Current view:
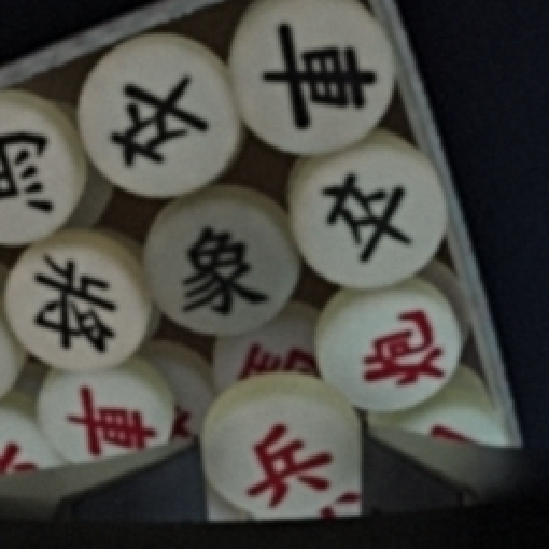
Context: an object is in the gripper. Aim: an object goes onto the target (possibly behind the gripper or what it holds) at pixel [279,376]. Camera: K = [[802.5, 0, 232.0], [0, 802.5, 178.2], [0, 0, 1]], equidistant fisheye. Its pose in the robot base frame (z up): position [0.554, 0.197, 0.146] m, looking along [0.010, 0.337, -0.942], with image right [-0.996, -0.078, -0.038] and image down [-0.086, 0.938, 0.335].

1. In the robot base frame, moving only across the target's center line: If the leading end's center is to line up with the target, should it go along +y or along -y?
+y

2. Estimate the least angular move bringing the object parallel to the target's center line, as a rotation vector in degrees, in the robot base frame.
[0, -1, 0]

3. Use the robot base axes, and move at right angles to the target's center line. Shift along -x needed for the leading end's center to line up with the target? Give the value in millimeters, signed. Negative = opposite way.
0.1

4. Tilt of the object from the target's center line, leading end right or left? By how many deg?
right, 0.9°

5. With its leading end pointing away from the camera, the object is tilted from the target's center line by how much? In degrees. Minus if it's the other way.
-0.3

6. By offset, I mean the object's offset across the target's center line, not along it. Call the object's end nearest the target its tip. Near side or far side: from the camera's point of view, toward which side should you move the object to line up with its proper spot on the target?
Far side

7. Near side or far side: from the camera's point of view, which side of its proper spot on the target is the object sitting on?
Near side

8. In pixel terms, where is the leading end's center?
(282, 430)

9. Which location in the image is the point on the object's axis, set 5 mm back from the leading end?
(282, 448)

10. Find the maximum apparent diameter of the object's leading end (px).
153 px

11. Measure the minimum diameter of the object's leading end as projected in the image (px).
119 px

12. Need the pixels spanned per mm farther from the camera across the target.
4.2

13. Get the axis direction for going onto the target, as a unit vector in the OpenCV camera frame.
[0.04, -0.33, 0.94]

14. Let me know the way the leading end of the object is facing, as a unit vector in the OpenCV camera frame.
[0.05, -0.34, 0.94]

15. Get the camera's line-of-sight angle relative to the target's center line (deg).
33.7°

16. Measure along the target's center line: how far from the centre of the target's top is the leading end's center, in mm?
20.8 mm

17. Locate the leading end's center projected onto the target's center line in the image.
(281, 442)

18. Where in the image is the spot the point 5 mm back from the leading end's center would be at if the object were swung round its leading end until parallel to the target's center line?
(282, 448)

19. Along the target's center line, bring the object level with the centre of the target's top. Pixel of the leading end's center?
(280, 365)
